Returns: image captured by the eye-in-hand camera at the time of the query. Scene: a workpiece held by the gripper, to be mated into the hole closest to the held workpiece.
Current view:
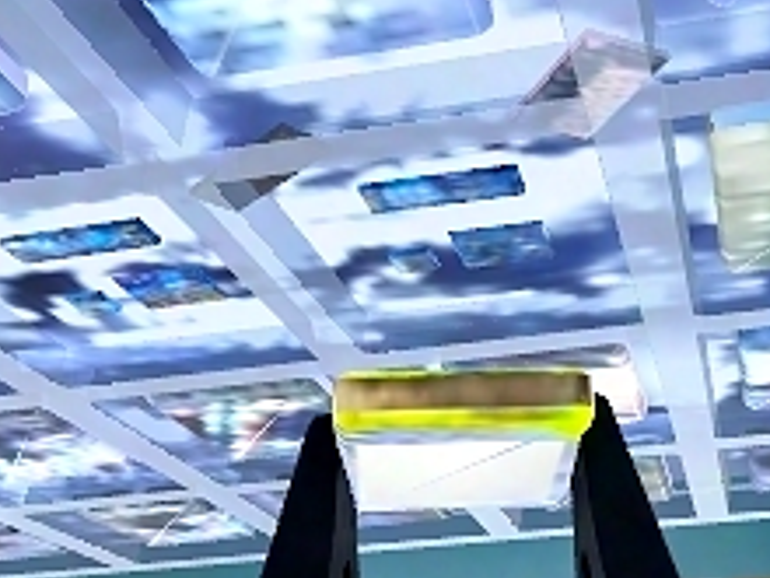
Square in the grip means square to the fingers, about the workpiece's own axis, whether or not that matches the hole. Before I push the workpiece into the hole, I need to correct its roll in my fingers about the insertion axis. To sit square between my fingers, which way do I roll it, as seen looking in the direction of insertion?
Counterclockwise
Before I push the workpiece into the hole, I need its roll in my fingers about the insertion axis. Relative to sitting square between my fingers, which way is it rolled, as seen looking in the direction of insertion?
Clockwise
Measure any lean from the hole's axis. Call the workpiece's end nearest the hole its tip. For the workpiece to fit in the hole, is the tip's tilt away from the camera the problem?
Yes
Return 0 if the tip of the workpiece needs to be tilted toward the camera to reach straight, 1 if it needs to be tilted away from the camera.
0
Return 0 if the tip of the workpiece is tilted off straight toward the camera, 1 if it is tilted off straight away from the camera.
1
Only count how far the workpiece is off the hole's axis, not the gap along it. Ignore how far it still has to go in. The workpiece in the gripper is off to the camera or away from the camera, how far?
Away from the camera, 8.4 mm.
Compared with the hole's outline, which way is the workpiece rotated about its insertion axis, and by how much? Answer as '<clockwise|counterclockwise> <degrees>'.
clockwise 15
